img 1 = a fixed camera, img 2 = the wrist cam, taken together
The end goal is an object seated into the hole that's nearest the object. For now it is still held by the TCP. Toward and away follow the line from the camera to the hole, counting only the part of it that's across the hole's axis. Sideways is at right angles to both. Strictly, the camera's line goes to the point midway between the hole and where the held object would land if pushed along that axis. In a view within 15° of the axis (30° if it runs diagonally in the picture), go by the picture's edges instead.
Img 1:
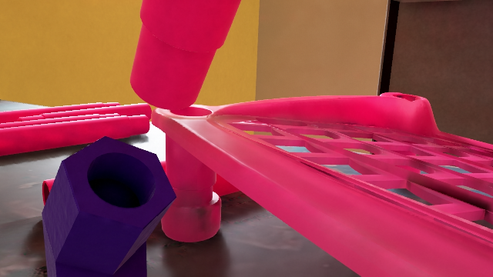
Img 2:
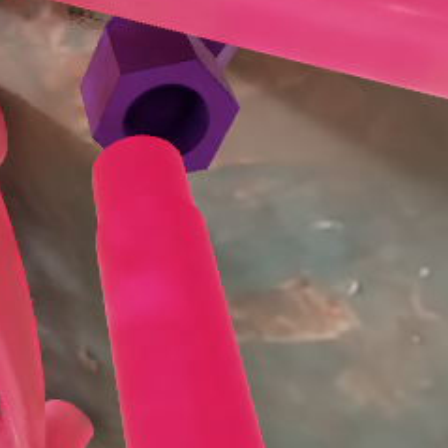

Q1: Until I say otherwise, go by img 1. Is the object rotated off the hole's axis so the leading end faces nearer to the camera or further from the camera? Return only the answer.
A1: further
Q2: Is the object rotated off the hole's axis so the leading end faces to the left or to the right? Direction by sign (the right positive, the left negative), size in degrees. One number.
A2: 8
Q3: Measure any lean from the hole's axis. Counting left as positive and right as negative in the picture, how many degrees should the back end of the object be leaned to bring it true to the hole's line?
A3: -8°
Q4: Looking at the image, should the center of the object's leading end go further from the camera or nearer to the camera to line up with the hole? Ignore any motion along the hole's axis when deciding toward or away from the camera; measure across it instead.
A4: nearer
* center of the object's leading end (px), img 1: (164, 87)
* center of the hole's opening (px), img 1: (122, 178)
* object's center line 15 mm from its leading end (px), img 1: (175, 51)
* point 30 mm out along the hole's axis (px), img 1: (154, 121)
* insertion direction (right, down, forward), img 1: [-0.50, 0.66, 0.56]
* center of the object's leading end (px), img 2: (136, 169)
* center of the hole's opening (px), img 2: (165, 123)
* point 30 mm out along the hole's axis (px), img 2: (186, 178)
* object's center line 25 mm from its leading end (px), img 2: (150, 236)
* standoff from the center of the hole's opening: 33.0 mm
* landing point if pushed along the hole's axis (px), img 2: (118, 108)
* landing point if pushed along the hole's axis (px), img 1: (130, 150)
